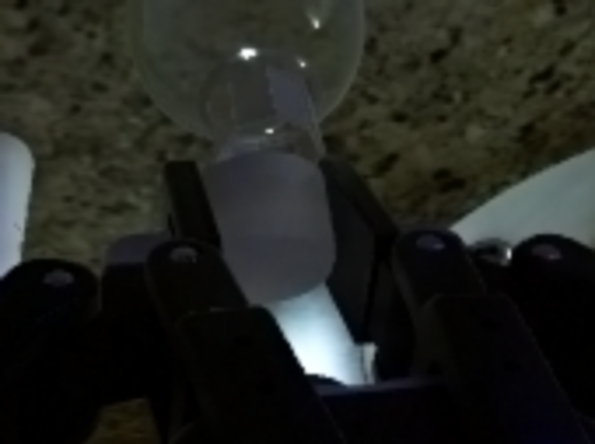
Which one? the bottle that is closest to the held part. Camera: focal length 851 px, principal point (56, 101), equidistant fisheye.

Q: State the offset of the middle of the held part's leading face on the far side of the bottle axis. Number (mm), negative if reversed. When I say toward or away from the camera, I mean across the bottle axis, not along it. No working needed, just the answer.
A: 3.9
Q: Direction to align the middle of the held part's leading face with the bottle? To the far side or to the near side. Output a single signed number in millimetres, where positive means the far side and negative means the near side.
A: -3.9
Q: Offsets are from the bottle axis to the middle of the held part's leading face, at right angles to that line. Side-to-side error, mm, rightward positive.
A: -4.2 mm
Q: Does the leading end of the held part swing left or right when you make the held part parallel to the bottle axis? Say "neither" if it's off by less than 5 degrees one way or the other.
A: neither
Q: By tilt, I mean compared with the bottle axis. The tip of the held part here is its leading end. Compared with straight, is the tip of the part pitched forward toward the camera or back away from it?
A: The tip is pitched forward toward the camera.
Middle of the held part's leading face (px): (257, 193)
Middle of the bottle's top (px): (271, 156)
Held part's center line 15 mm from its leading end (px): (265, 256)
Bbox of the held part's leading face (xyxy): [189, 150, 324, 230]
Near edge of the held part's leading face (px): (249, 151)
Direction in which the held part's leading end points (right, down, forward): [0.03, -0.75, 0.66]
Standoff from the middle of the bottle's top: 5.6 mm
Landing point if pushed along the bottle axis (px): (254, 173)
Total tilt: 9 degrees
